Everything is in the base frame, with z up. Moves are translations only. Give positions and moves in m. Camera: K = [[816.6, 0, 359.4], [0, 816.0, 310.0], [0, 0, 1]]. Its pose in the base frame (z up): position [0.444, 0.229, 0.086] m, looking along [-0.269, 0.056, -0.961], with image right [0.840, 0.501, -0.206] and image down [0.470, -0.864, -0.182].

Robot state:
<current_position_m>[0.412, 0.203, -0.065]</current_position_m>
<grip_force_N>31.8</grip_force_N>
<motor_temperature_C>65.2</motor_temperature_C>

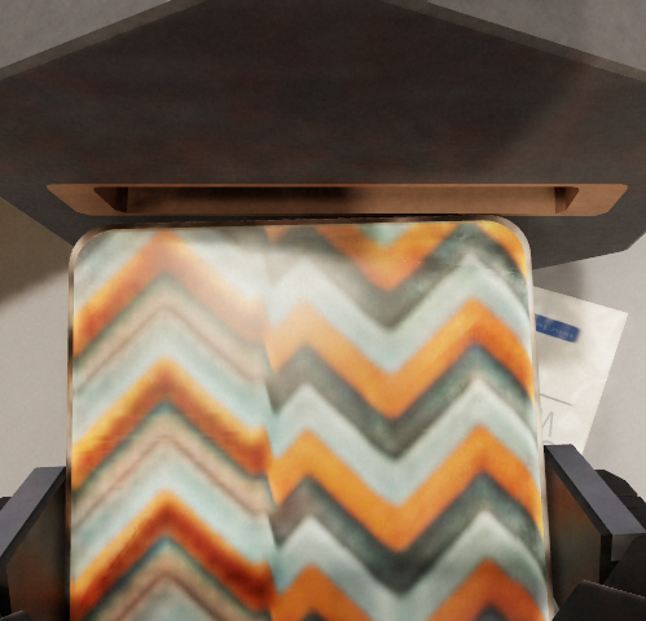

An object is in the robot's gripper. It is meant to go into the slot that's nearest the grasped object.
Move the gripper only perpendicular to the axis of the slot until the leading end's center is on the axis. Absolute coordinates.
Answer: [0.419, 0.207, -0.059]
